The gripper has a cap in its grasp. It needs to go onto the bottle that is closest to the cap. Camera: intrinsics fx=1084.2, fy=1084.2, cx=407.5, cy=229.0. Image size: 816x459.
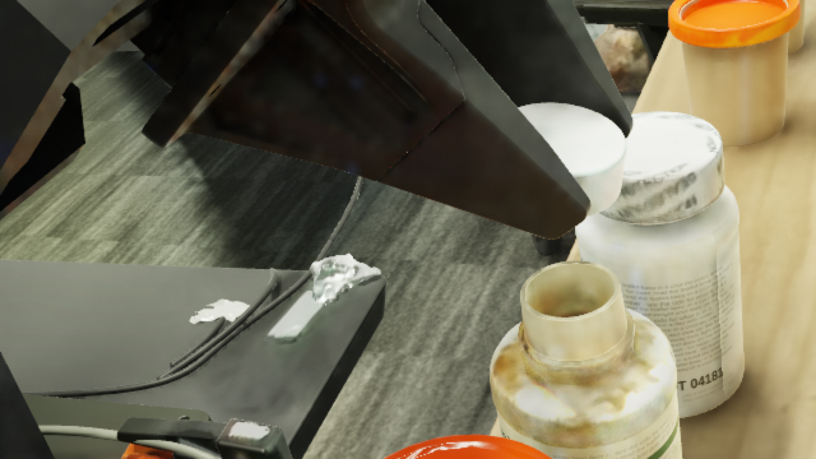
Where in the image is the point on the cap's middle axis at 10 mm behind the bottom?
[559, 138]
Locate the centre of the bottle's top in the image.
[569, 289]
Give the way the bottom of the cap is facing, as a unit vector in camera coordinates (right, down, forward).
[-0.04, 0.79, 0.62]
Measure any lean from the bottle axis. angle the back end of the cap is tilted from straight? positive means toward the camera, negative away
+5°
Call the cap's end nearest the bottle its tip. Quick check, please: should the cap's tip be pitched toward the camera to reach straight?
Yes
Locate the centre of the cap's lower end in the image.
[553, 180]
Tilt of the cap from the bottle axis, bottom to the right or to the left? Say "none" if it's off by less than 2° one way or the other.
Left
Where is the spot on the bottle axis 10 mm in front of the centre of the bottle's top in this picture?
[564, 251]
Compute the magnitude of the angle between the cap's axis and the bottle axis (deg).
15°
